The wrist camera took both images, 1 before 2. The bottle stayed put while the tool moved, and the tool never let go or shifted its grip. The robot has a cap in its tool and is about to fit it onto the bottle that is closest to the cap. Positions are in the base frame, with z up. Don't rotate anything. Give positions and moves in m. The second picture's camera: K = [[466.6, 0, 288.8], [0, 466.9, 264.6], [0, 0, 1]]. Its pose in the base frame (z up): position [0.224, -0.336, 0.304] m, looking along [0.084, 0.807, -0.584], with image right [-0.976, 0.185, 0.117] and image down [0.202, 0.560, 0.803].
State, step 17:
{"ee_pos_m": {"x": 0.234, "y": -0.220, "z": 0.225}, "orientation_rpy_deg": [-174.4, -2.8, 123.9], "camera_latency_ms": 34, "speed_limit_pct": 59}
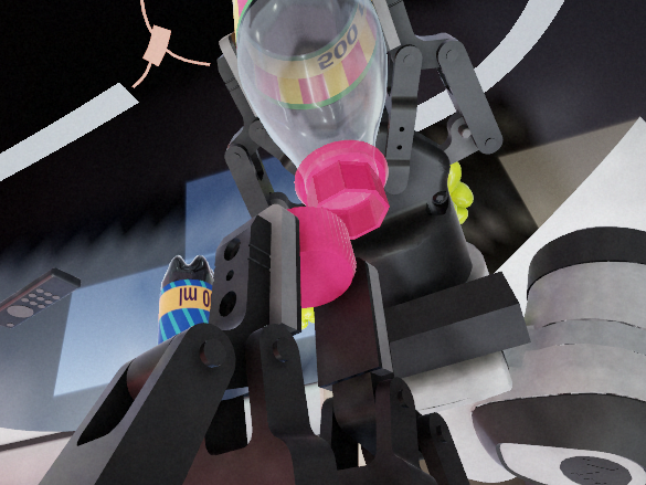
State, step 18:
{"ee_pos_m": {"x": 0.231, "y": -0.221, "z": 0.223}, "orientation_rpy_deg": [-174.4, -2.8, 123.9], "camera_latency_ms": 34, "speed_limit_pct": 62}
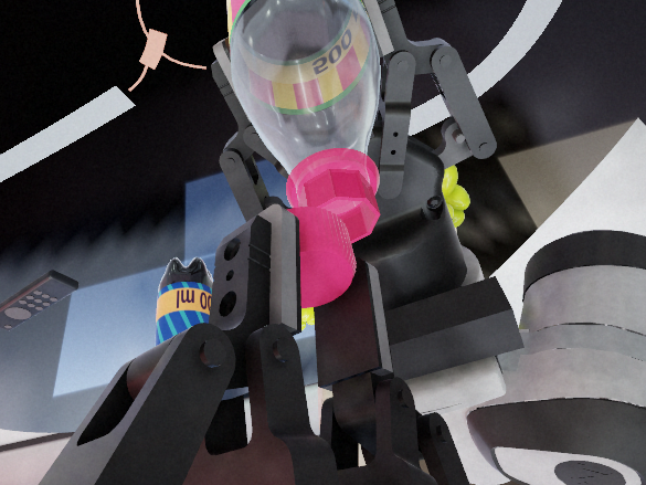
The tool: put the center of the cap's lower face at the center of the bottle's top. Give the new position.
{"x": 0.217, "y": -0.221, "z": 0.219}

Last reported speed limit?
62%
